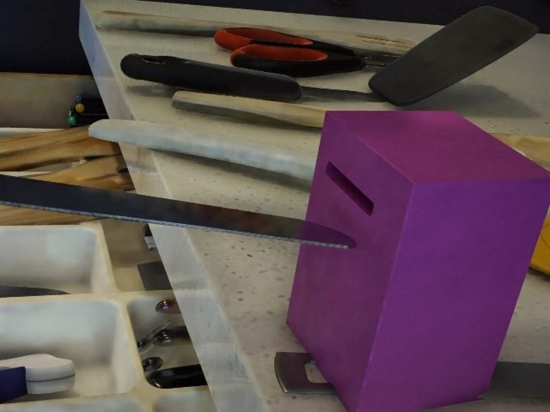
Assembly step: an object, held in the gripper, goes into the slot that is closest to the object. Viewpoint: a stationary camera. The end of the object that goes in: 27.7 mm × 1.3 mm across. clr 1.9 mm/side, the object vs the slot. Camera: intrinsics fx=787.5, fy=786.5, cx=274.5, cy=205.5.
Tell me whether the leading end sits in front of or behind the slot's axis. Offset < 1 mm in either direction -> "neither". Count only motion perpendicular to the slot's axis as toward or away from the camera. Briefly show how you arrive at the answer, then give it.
Leading end at (345, 236), slot at (348, 187)
Gap along the axis ≈ 6.5 mm
Pushed straight in, it lands at (363, 235)
Its miss has a component of 12.7 px toward the viewer
Scale that way ≈ 1.63 px/mm
Offset = 12.7 / 1.63 = 7.8 mm
Final answer: In front
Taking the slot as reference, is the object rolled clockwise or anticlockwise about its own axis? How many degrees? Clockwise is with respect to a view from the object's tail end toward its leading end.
Anticlockwise, 11°
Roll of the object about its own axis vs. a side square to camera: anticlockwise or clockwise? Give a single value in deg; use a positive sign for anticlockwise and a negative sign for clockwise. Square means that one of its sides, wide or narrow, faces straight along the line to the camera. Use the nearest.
-13
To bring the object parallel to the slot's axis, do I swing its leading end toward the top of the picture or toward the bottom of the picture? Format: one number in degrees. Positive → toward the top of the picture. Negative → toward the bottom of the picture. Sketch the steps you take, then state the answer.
Leading end at (345, 236)
50 mm back along its center line: (202, 216)
If it were straight, that would be at (186, 247)
The difference has a component of 30.2 px toward the top of the picture
At about 3.69 px/mm, that's 30.2 / 3.69 = 8.2 mm
Its tail end leans asin(8.2 / 50) = 9° that way, so its leading end points toward the bottom of the picture
Final answer: 9
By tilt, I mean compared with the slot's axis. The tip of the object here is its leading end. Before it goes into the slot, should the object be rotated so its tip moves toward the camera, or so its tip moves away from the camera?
It should be rotated so its tip moves toward the camera.
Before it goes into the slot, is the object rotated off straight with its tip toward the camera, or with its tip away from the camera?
It's rotated with its tip away from the camera.
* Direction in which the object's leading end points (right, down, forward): [0.81, 0.13, 0.57]
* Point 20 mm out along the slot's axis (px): (291, 190)
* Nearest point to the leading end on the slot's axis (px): (330, 188)
